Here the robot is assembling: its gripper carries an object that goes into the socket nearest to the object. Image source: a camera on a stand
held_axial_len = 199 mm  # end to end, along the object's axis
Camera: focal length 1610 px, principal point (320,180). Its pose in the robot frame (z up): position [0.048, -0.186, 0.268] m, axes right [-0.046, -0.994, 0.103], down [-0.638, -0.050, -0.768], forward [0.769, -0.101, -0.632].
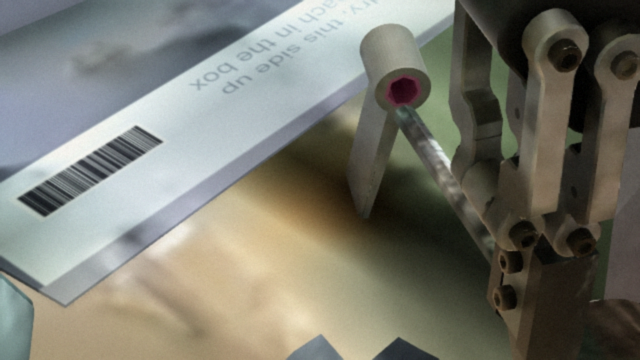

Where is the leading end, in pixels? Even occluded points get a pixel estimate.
(404,113)
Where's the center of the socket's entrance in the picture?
(403,90)
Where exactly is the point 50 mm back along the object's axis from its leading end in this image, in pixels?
(471,227)
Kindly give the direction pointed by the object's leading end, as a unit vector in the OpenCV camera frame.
[-0.32, -0.62, 0.72]
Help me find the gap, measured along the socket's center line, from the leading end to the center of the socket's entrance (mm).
5 mm
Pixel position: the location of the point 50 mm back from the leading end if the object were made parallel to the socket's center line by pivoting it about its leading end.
(445,231)
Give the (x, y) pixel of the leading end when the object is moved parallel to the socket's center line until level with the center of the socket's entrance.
(400,103)
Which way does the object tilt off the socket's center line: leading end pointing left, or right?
Left
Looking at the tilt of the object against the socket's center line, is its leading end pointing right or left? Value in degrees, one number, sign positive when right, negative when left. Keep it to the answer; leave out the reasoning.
-8
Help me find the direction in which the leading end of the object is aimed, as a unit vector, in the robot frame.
[0.96, 0.27, -0.01]
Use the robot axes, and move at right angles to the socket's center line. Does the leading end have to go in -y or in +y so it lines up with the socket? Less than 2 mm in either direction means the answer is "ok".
ok
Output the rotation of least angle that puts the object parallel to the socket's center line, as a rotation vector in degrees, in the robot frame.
[0, 0, -8]
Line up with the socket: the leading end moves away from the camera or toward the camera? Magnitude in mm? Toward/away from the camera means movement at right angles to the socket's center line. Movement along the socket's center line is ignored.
Toward, 4 mm
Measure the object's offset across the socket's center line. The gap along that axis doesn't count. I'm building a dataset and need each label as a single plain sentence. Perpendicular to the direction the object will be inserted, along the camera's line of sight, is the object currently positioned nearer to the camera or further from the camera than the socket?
It is positioned further from the camera.
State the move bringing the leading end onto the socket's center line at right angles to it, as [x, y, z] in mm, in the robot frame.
[0.0, -0.2, 4.3]
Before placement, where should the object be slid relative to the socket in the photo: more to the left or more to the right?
It should be slid more to the right.
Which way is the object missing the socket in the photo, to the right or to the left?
It's missing it to the left.
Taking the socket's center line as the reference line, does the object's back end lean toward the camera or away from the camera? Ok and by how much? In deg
Away, 3°
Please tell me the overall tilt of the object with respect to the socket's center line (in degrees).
8°
